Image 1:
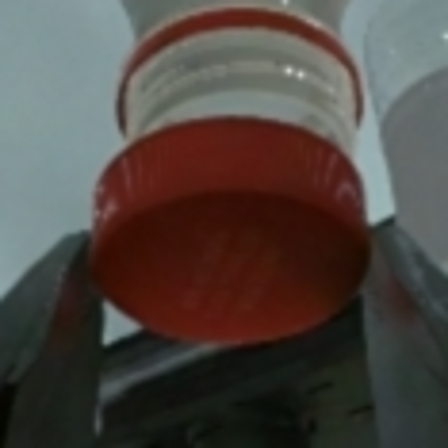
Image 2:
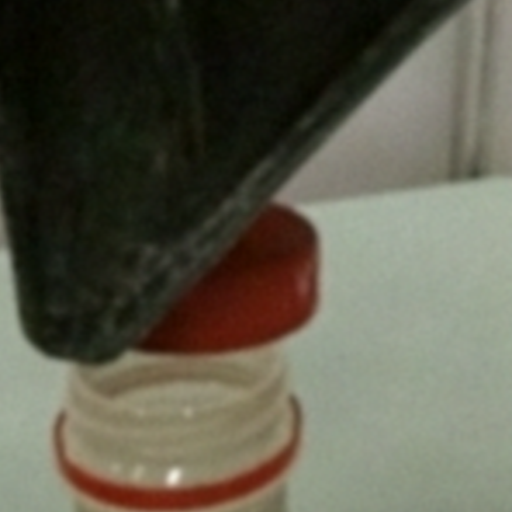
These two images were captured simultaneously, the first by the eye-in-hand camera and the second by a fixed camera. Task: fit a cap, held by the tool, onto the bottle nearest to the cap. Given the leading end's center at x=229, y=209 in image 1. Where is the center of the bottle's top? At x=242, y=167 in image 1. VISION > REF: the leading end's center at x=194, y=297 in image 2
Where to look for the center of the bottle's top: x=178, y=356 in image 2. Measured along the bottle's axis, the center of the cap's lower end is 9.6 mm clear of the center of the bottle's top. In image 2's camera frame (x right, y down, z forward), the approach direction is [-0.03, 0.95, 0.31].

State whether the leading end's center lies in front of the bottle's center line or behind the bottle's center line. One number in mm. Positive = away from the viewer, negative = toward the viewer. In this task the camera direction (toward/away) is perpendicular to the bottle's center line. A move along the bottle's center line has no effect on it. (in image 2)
+1.3

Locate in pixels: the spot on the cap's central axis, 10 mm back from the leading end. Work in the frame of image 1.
x=231, y=265

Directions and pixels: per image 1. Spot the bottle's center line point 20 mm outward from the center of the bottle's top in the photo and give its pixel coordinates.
x=245, y=276

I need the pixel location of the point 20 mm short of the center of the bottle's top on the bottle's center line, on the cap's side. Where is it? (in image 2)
x=175, y=238

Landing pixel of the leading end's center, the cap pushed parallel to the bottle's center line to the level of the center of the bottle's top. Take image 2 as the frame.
x=195, y=352

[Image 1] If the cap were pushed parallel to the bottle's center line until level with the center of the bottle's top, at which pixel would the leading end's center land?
x=228, y=159
